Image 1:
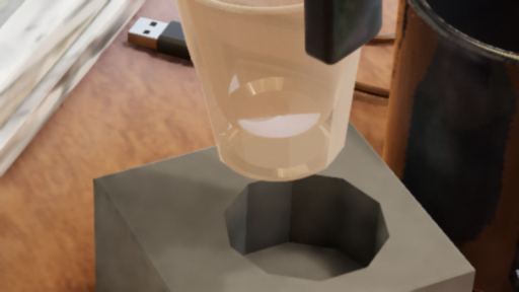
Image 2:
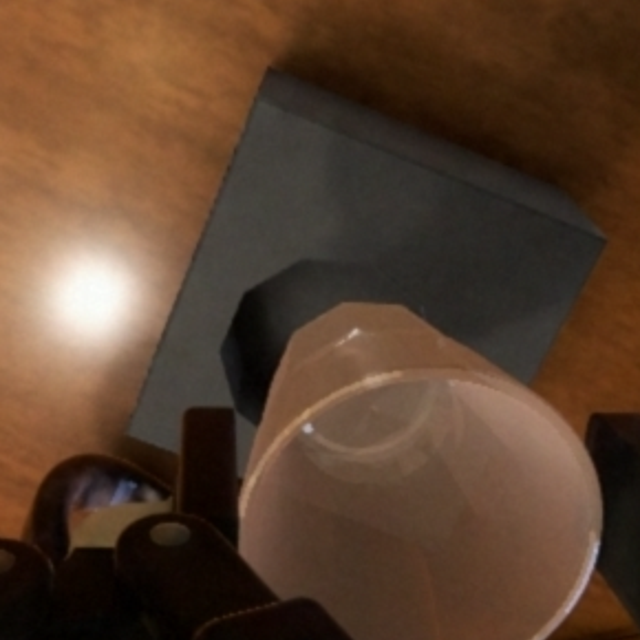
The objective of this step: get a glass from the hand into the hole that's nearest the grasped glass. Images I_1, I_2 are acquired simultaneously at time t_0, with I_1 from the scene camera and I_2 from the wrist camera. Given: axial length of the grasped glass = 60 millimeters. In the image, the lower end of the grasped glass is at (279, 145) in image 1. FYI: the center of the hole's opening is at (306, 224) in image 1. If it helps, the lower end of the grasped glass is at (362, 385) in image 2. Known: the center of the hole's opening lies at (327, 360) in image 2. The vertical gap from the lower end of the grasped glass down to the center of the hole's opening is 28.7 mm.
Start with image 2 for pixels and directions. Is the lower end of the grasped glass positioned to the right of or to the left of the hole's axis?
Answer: Right

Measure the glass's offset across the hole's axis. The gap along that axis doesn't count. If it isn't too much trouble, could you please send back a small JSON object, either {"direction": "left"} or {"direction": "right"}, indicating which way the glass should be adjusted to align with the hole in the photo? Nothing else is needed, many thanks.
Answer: {"direction": "left"}

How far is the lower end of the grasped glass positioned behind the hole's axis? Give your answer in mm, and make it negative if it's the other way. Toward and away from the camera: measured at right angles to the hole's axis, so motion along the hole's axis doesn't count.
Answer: -5.8

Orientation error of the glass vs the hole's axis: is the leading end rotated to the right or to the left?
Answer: Left

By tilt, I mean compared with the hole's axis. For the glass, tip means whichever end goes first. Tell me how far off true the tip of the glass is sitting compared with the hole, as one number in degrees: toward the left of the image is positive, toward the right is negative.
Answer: 6°
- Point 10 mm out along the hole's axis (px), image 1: (308, 197)
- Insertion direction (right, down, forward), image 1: [-0.04, 0.78, 0.62]
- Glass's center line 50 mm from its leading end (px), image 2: (408, 508)
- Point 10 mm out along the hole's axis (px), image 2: (328, 377)
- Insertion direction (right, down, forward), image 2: [0.04, -0.37, 0.93]
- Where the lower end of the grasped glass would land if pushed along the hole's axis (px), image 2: (357, 333)
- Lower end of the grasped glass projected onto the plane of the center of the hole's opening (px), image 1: (274, 224)

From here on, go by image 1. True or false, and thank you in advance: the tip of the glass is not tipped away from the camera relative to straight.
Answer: True

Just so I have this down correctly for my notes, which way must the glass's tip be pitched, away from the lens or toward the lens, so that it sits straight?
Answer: Away

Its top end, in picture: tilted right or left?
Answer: left

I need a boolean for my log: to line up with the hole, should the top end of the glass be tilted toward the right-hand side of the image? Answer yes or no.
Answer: yes
